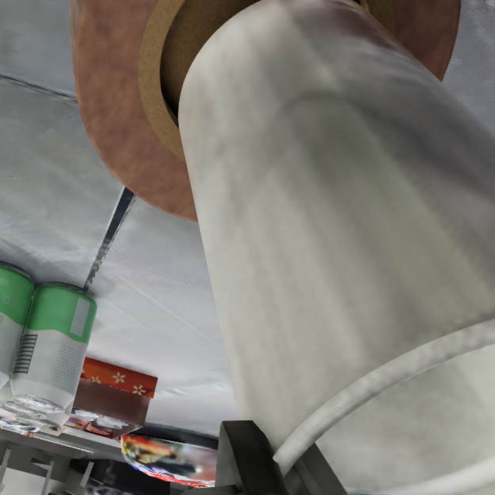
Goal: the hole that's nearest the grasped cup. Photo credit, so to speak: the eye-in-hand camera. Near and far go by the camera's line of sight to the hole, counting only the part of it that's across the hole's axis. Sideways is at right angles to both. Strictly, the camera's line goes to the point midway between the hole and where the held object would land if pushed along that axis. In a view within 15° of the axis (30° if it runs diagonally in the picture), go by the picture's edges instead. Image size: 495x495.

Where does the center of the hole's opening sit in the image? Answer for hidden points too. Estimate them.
(264, 63)
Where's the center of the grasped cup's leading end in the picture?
(280, 95)
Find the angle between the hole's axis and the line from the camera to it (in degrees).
28°
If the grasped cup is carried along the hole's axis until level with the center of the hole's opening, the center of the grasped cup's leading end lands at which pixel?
(264, 63)
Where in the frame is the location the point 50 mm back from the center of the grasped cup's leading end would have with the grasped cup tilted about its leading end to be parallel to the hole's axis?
(323, 181)
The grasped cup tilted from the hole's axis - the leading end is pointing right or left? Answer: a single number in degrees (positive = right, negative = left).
-1
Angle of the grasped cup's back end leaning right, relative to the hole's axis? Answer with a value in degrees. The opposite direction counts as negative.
1
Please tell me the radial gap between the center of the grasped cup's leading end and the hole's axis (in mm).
0 mm
